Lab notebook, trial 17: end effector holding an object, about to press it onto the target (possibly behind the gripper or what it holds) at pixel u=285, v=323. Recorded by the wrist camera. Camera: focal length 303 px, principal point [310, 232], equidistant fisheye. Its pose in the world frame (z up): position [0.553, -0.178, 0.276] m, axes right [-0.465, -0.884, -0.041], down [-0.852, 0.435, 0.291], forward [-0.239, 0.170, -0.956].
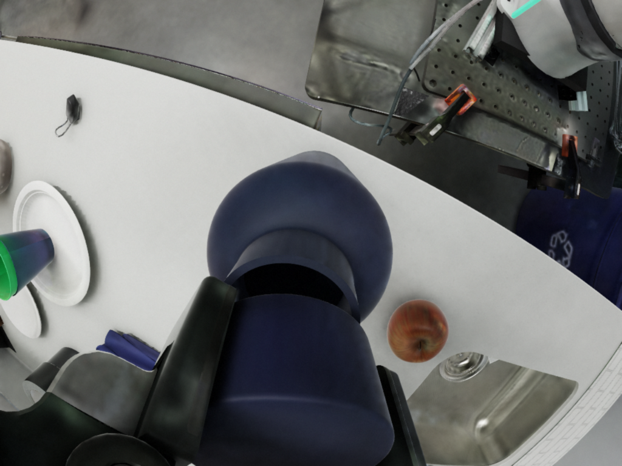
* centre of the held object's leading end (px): [283, 361]
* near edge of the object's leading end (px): [298, 291]
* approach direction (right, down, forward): [0.04, -0.29, 0.96]
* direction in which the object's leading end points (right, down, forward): [-0.05, -0.40, 0.91]
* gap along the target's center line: 0.55 cm
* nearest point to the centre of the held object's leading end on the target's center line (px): [283, 336]
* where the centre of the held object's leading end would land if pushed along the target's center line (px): [285, 347]
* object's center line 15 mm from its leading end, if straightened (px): [274, 406]
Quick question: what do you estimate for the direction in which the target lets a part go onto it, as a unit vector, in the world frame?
[0.00, 0.00, -1.00]
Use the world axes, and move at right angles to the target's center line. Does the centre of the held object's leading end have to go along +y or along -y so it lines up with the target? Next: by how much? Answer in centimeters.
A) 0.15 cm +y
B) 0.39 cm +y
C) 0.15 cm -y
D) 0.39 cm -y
D
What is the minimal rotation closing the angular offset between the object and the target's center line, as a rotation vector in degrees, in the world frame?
[-2, 9, 0]
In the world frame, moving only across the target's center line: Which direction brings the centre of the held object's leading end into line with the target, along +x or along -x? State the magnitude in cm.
0.67 cm +x
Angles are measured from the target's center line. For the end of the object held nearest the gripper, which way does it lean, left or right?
right
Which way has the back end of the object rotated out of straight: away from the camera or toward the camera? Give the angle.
Away from the camera, 5.7°
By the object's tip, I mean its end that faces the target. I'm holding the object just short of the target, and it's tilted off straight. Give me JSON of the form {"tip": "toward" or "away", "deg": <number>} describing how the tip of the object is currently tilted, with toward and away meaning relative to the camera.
{"tip": "toward", "deg": 5.7}
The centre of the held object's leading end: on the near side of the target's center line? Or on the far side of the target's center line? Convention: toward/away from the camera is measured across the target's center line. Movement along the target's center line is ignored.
far side
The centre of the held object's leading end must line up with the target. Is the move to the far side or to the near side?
near side
